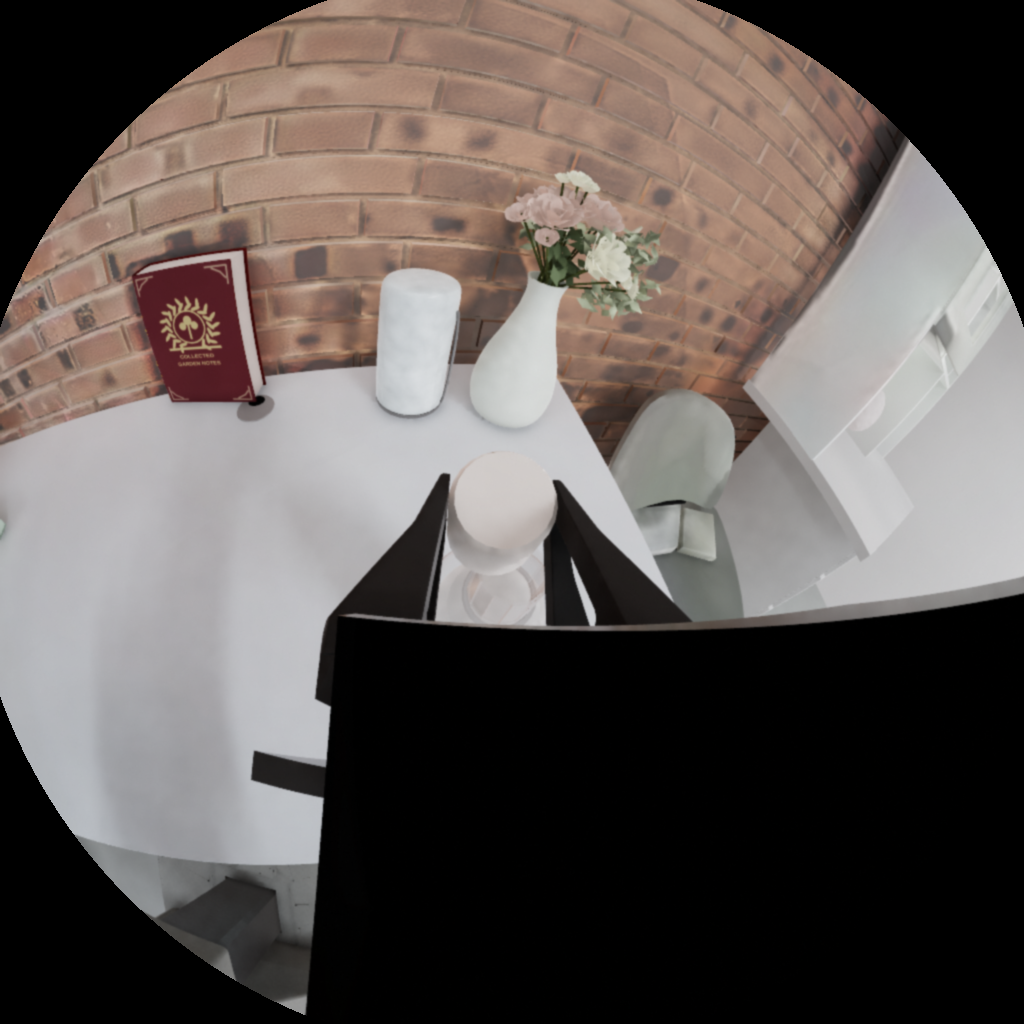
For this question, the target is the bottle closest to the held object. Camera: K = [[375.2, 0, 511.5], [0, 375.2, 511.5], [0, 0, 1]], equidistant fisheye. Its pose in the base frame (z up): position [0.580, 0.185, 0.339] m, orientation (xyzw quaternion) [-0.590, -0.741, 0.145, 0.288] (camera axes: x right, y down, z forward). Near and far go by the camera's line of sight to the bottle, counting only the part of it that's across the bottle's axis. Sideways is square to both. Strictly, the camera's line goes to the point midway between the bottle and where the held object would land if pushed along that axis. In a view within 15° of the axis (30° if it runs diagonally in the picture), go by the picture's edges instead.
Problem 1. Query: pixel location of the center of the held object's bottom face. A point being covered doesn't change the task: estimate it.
(493, 527)

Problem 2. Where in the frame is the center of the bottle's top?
(514, 570)

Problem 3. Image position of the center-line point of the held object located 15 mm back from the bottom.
(499, 514)

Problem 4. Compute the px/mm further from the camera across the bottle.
2.1

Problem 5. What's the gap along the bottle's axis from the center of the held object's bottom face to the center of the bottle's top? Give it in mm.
16.2 mm

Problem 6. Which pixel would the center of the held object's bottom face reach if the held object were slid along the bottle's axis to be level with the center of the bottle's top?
(485, 547)

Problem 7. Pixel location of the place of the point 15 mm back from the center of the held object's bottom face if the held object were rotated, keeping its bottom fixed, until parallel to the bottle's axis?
(502, 505)

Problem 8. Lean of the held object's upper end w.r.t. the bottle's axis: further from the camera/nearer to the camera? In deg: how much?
14.3° nearer

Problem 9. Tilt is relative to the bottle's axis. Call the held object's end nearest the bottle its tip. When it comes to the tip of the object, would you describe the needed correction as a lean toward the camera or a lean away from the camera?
Toward

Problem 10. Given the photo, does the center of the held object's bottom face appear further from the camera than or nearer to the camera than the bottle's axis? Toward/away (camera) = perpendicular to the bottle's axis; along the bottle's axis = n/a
further

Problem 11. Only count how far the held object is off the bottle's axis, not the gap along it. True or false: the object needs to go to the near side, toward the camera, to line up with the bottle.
True

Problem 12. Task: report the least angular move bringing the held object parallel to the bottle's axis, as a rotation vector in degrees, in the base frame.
[-2, -14, 0]

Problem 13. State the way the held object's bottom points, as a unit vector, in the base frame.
[-0.24, 0.04, -0.97]

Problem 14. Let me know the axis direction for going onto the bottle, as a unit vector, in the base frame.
[0.00, 0.00, -1.00]

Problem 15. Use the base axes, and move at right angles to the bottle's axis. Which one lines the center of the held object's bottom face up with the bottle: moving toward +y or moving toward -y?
+y

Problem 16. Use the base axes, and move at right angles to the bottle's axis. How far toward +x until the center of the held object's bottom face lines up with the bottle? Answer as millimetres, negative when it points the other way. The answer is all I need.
6.9
